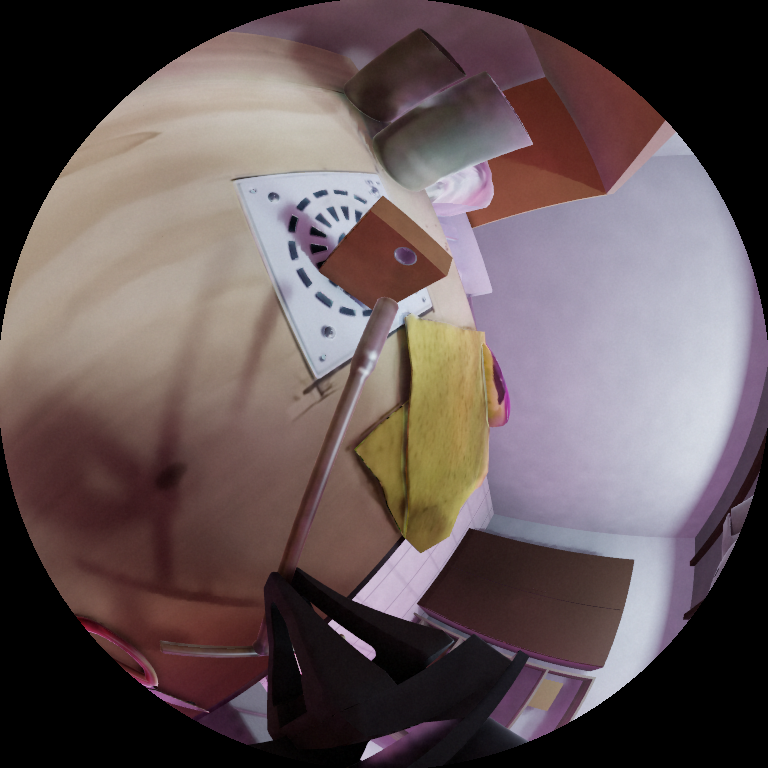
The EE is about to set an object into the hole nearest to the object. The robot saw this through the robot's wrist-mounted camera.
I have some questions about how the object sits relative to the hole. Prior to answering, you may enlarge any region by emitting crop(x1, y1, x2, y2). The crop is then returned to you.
crop(330, 220, 480, 370)
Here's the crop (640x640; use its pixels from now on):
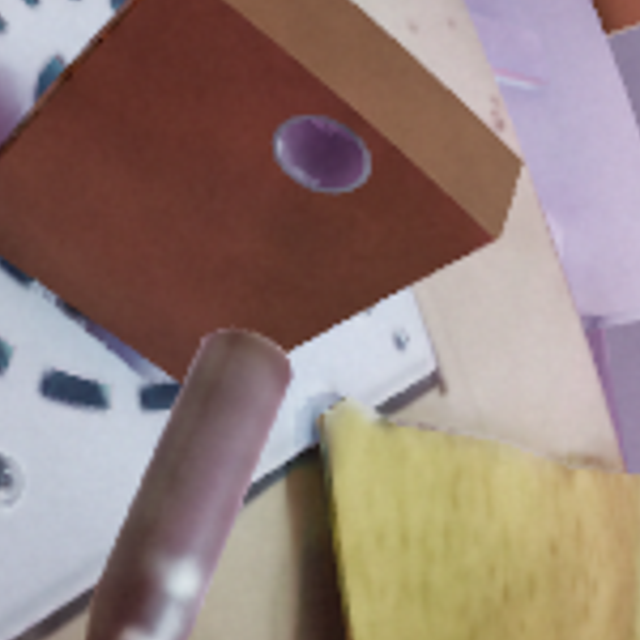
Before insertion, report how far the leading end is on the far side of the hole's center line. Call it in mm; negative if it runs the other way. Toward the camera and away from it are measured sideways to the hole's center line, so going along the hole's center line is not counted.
0.3
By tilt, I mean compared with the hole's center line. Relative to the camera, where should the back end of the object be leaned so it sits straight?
Toward the camera
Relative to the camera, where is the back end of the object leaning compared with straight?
Away from the camera
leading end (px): [250, 352]
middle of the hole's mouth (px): [321, 155]
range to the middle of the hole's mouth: 15.3 cm
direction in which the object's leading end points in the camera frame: [0.35, -0.92, 0.19]
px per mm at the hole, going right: 7.7
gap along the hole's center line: 34.6 mm
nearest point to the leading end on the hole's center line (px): [231, 342]
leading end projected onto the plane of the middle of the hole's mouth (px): [337, 164]
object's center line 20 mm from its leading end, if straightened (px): [187, 493]
